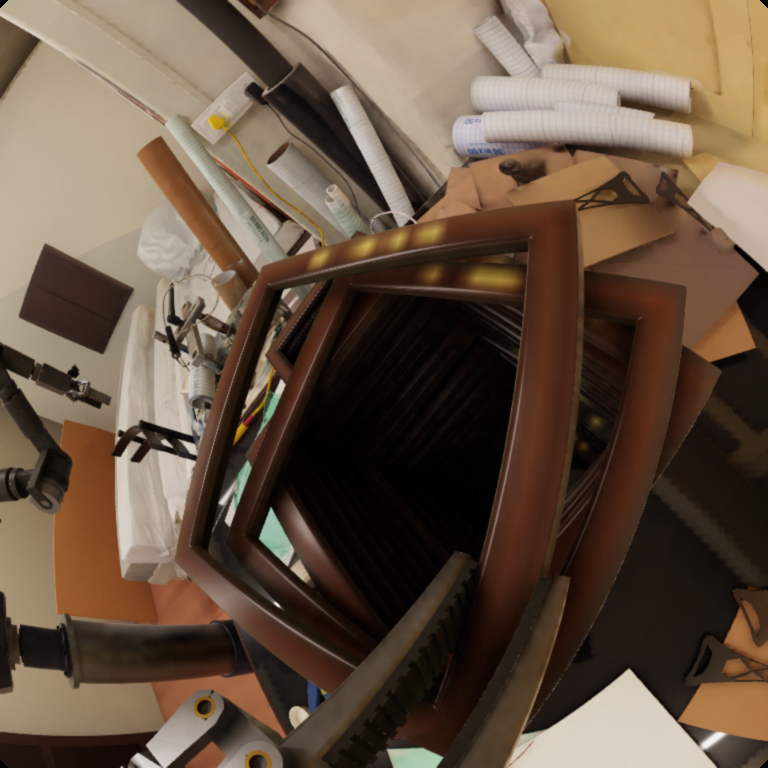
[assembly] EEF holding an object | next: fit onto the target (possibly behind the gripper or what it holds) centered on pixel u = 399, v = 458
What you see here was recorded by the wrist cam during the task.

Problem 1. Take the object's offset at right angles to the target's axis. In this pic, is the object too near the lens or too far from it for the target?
Too far

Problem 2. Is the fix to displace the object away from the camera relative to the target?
No

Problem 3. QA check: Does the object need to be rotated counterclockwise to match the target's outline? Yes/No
No
